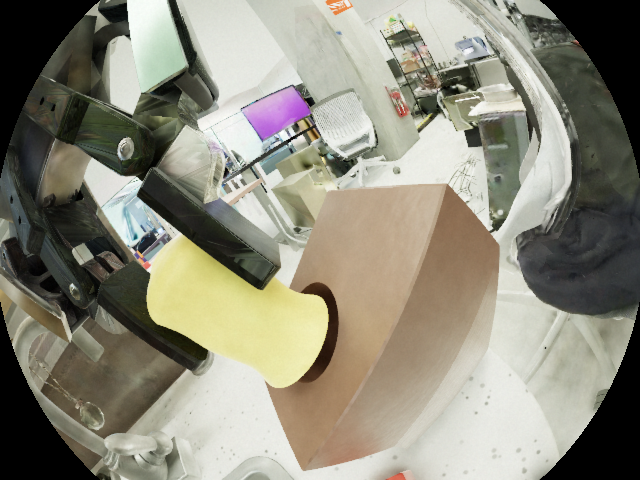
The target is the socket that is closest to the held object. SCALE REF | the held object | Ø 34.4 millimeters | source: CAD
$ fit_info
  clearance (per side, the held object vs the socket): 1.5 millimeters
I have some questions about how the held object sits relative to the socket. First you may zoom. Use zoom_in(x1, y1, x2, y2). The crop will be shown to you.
zoom_in(60, 180, 360, 480)
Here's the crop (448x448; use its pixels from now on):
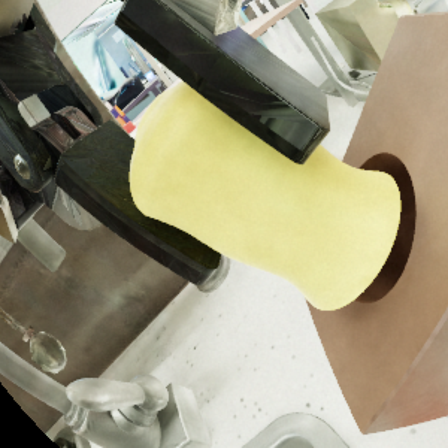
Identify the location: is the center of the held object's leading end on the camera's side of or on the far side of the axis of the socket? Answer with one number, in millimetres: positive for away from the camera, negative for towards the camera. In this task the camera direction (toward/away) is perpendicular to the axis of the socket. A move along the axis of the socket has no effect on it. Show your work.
Leading end at [347, 238], socket at [367, 226]
Gap along the axis ≈ 6.3 mm
Pushed straight in, it lands at [372, 242]
Its miss has a component of 6.5 px towards the camera
Scale that way ≈ 2.11 px/mm
Offset = 6.5 / 2.11 = 3.1 mm
Answer: -3.1
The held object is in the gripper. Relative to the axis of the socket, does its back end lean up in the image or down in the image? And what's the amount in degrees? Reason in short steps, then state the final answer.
Leading end at [347, 238]
30 mm back along its center line: [227, 169]
If it were straight, that would be at [211, 208]
The difference has a component of 41.8 px up in the image
At about 5.06 px/mm, that's 41.8 / 5.06 = 8.3 mm
Its back end leans asin(8.3 / 30) = 16° that way, so its leading end points down in the image
Answer: 16° up
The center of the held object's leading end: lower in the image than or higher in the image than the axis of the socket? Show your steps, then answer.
Leading end at [347, 238], socket at [367, 226]
Gap along the axis ≈ 6.3 mm
Pushed straight in, it lands at [372, 242]
Its miss has a component of 14.8 px down in the image
Scale that way ≈ 4.14 px/mm
Offset = 14.8 / 4.14 = 3.6 mm
Answer: Lower
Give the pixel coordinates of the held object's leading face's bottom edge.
[316, 307]
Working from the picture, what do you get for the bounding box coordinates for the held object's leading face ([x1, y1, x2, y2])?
[304, 172, 402, 310]
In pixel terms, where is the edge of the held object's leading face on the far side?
[316, 230]
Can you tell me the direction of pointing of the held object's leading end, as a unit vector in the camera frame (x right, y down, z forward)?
[0.73, 0.59, 0.35]
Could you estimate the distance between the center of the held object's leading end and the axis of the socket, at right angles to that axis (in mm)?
4.7
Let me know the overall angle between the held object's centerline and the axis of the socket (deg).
16
